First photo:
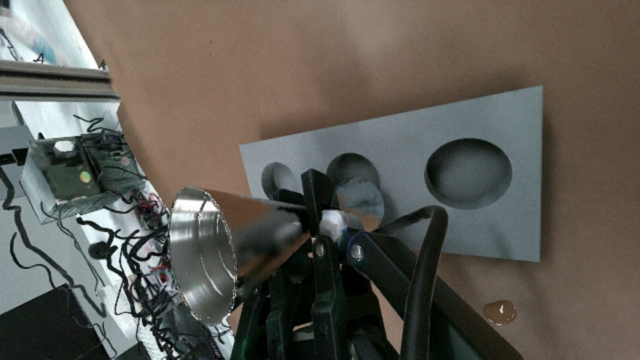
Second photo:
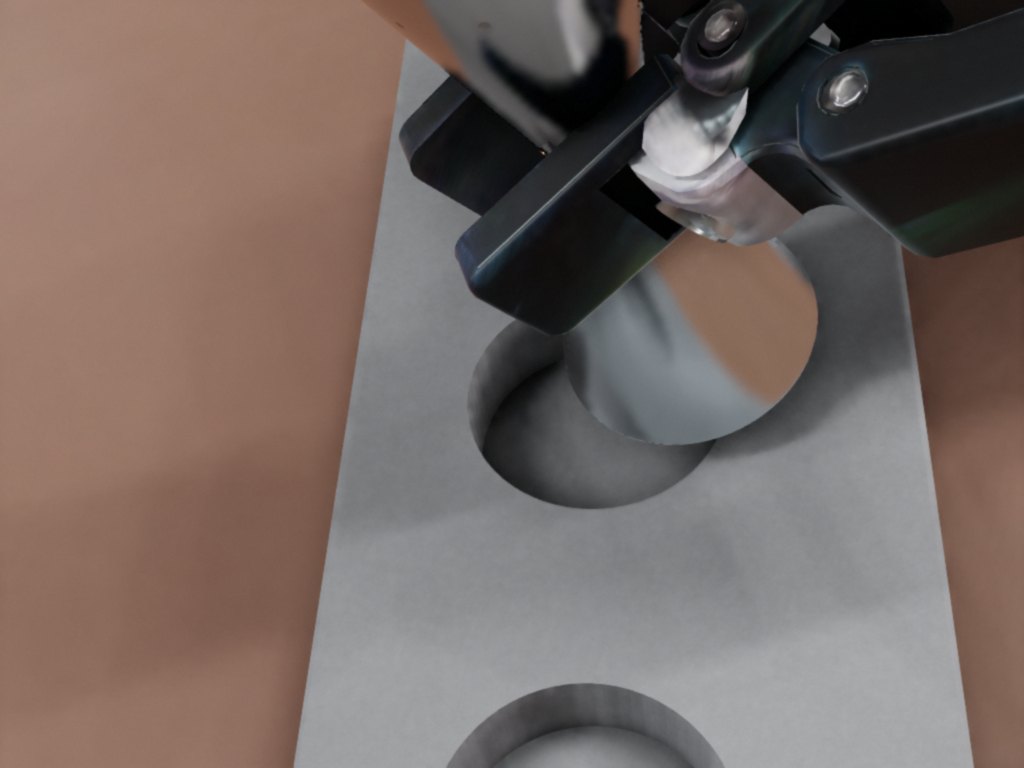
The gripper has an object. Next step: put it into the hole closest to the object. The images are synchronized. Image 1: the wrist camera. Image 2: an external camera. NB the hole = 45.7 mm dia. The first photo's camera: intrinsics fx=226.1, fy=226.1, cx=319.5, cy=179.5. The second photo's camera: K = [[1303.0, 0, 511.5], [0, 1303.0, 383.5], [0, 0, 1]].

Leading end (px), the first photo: (356, 205)
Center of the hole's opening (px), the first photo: (351, 181)
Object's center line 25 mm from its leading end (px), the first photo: (338, 210)
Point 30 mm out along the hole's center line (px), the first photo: (334, 193)
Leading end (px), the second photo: (687, 328)
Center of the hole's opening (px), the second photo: (595, 394)
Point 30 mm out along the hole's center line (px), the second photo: (583, 288)
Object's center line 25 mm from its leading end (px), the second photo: (649, 248)
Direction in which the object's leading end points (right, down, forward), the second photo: [0.34, 0.46, 0.82]
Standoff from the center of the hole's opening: 11 mm
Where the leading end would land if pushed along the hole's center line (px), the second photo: (687, 365)
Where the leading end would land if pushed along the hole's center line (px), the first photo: (361, 200)

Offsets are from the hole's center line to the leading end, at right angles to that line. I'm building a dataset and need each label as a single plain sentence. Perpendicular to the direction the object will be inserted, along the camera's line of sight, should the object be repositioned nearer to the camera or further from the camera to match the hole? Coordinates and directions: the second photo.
It should be repositioned nearer to the camera.

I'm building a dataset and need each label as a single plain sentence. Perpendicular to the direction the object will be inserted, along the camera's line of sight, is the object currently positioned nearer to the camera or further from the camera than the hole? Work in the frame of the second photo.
It is positioned further from the camera.

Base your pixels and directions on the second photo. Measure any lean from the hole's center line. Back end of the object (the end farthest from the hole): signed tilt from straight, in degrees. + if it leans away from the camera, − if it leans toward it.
-5°

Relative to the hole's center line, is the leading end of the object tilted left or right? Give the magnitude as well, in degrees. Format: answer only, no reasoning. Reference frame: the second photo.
13° right

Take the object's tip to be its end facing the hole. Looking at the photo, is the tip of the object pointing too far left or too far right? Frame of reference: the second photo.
It's pointing too far right.

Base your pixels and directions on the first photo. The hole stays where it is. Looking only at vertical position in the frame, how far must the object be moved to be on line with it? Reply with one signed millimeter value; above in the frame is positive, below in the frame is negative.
+15 mm

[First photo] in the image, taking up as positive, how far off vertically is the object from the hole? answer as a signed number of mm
-15 mm
